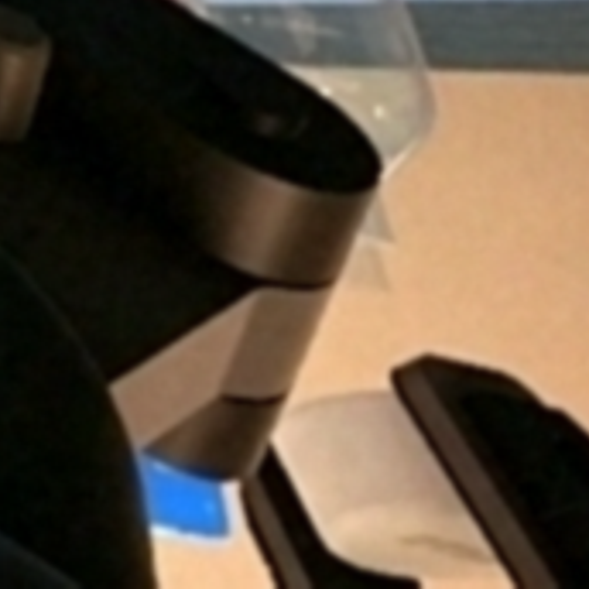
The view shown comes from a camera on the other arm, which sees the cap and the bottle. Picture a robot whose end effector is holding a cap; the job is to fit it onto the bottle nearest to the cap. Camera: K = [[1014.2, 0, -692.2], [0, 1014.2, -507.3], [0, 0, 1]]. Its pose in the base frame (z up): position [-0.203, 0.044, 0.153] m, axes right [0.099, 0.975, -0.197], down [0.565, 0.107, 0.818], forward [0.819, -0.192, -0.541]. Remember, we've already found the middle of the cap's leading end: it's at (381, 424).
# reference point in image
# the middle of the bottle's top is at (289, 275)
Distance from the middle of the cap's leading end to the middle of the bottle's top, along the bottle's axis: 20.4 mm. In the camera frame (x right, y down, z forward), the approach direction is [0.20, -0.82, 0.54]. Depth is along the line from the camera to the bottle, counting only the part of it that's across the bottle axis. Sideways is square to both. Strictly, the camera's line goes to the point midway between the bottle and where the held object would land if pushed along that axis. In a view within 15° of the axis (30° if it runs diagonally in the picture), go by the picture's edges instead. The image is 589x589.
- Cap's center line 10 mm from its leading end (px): (425, 498)
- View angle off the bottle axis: 86 degrees
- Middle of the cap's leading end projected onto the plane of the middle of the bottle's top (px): (342, 288)
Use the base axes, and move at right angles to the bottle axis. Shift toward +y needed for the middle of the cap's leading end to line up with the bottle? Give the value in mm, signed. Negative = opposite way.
-10.4
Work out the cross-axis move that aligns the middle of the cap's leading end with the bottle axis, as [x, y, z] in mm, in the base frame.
[-2.3, -10.4, 0.0]
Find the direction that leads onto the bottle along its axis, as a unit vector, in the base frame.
[0.00, 0.00, -1.00]
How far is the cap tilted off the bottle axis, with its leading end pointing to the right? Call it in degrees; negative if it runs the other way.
-17
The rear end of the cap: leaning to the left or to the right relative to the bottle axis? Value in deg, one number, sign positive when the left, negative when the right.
-17
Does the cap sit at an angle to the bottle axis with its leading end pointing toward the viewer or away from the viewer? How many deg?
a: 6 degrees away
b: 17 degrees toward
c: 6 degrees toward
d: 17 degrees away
d
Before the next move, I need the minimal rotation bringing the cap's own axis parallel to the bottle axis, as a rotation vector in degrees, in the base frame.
[6, 24, 0]
